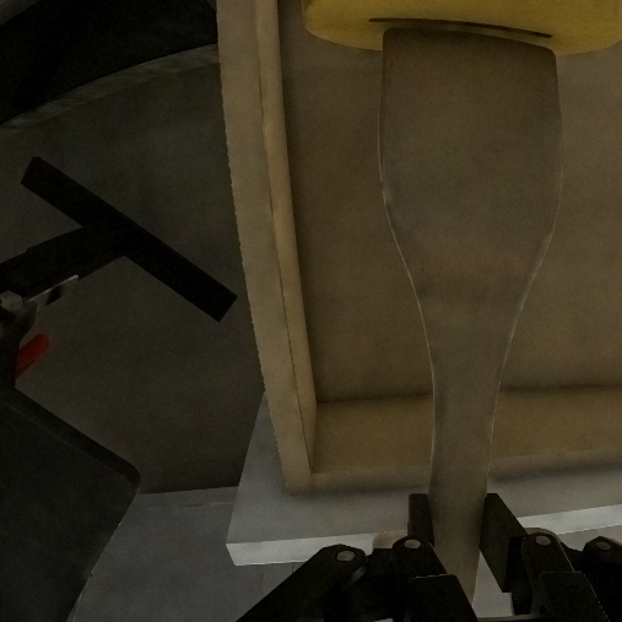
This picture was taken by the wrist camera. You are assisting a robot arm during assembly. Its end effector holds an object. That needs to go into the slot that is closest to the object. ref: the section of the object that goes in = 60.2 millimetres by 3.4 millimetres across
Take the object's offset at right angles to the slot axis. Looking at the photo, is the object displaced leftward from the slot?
No
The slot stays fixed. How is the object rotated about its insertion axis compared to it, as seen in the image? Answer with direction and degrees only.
counterclockwise 3 degrees
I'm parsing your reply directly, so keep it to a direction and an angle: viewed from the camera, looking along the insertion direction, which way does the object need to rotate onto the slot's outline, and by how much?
clockwise 3°
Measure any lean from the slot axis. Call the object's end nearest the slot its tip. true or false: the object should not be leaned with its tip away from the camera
true
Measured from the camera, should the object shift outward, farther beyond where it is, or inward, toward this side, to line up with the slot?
Inward
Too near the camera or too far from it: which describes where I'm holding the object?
Too far from it.
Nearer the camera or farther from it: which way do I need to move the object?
Nearer the camera.
